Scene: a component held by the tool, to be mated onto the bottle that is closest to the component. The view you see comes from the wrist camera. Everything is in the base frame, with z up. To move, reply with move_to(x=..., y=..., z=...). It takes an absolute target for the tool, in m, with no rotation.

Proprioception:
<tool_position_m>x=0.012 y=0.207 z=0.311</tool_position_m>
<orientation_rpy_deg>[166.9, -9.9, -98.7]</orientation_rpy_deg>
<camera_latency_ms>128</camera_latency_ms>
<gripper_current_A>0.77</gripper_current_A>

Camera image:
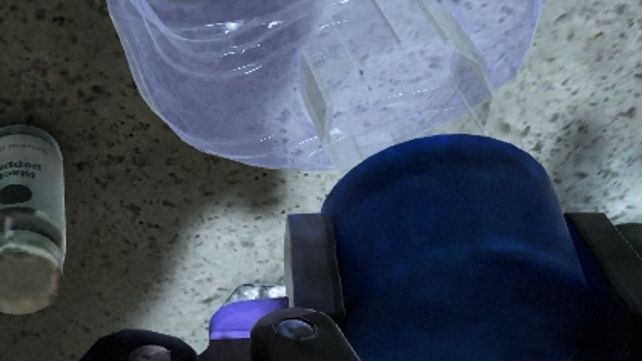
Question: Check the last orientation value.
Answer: [166.9, -9.9, -98.7]
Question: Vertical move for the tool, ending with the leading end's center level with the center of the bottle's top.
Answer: move_to(x=0.012, y=0.207, z=0.282)
